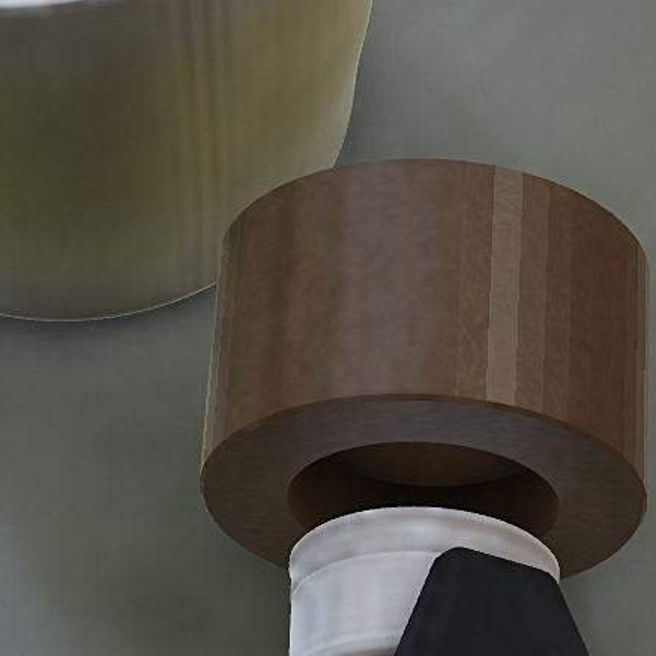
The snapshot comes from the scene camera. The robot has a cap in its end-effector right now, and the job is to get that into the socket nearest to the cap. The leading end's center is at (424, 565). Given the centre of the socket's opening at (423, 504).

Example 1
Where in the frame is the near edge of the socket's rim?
(426, 441)
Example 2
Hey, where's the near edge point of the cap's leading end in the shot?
(427, 505)
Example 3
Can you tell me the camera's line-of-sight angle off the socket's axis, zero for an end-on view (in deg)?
64
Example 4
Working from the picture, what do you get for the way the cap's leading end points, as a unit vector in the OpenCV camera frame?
[0.03, -0.89, 0.45]
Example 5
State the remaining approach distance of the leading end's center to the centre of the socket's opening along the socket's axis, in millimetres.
8.0 mm
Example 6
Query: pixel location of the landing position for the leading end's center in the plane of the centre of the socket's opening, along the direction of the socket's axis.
(427, 503)
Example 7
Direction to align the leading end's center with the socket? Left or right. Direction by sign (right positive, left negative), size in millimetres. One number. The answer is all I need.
-0.5
